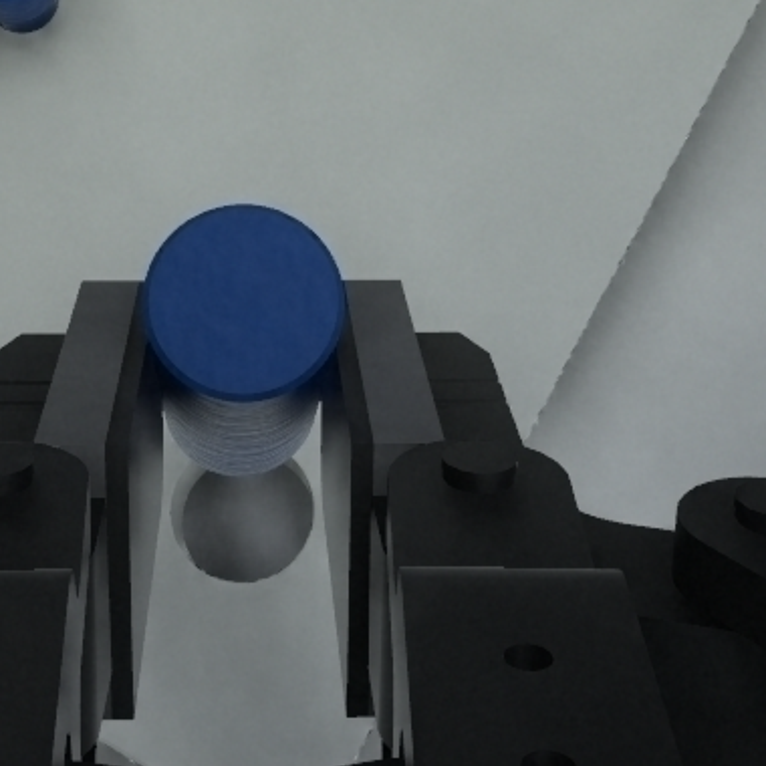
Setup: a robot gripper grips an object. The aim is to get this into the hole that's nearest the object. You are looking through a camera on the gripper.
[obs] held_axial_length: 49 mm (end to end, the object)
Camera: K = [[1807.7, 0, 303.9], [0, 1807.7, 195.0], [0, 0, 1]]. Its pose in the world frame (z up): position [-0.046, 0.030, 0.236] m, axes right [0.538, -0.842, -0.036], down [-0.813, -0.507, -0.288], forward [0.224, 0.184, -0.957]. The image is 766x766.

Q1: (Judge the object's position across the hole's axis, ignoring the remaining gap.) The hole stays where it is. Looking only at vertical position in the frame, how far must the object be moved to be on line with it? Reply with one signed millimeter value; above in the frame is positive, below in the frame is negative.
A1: -7.6 mm

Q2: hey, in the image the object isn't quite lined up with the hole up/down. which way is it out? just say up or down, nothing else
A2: up

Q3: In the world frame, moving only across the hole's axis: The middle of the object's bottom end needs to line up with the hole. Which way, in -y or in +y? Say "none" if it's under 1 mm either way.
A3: -y

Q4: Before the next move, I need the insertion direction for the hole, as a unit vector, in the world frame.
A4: [0.00, 0.00, -1.00]

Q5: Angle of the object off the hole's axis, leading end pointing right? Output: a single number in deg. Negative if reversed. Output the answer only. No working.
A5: -4

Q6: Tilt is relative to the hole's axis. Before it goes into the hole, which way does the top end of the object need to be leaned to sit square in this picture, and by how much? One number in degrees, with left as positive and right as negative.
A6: 4°

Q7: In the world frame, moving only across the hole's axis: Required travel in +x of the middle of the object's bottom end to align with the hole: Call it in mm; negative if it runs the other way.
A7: -7.4

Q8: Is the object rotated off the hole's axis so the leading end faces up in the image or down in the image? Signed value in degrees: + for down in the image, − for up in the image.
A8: -1

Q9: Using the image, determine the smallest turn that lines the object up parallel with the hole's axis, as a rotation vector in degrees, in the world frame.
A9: [-4, -1, 0]
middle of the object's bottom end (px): (240, 400)
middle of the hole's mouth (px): (242, 509)
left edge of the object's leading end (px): (163, 400)
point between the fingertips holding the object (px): (241, 413)
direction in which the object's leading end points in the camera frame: [-0.04, 0.27, 0.96]

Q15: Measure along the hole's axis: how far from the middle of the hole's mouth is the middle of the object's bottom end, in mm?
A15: Can't tell exactly when looking along the axis: roughly 18 to 40 mm. A look from the side would settle it.
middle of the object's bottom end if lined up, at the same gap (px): (221, 473)
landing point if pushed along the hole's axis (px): (257, 445)
